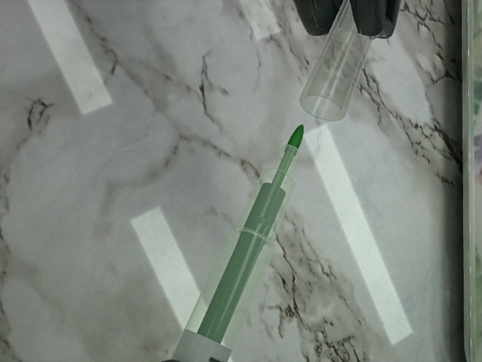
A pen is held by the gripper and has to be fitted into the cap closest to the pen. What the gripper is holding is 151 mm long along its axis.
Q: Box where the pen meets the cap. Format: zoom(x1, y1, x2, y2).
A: zoom(180, 70, 360, 250)
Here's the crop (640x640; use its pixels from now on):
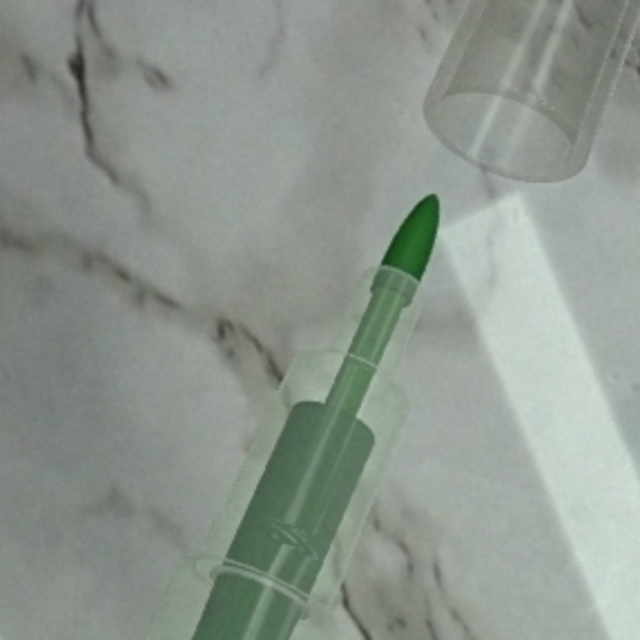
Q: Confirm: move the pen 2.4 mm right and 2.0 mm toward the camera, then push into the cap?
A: Yes. It's already straight, so go ahead.
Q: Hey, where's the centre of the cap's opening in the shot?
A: x=503, y=135
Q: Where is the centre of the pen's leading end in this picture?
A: x=434, y=194
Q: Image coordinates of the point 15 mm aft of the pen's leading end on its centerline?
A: x=340, y=408
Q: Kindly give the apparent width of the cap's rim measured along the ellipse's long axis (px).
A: 141
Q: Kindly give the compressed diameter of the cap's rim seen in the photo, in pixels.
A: 68
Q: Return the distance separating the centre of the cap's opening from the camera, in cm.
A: 11.4 cm
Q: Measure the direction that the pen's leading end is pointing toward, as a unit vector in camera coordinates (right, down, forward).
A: [0.40, -0.86, 0.32]
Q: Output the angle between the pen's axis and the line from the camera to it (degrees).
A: 63
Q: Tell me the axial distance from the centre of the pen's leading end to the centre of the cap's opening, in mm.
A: 4.4
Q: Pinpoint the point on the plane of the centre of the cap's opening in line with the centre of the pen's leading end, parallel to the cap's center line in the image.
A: x=459, y=134
